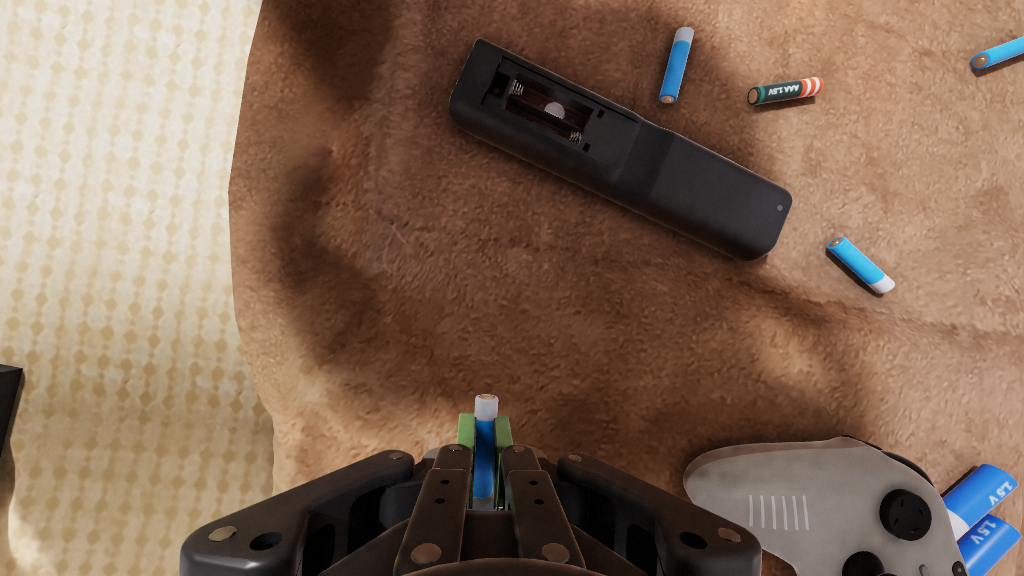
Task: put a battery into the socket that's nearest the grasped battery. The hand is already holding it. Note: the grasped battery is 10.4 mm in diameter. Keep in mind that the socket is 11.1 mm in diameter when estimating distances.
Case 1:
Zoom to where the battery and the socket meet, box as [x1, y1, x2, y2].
[410, 420, 540, 550]
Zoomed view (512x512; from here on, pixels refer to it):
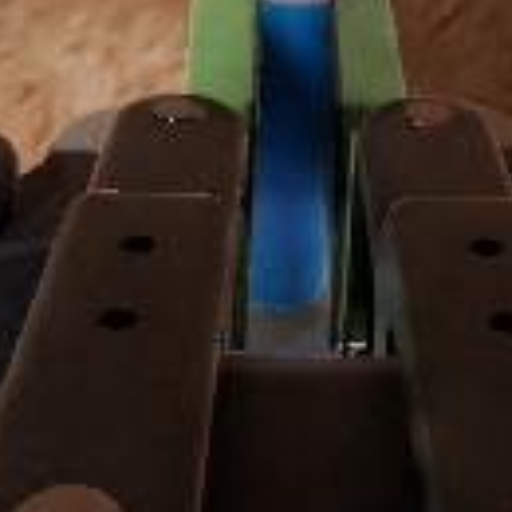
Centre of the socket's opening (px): (278, 320)
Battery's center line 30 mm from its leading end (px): (295, 33)
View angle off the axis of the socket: 61°
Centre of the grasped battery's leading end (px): (279, 296)

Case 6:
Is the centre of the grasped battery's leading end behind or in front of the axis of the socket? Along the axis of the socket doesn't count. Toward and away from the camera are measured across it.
Behind

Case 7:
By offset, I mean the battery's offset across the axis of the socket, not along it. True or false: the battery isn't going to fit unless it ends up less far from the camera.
True

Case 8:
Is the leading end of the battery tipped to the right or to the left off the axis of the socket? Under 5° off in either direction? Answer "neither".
neither
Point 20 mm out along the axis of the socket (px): (292, 142)
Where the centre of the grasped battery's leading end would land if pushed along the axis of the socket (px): (279, 305)
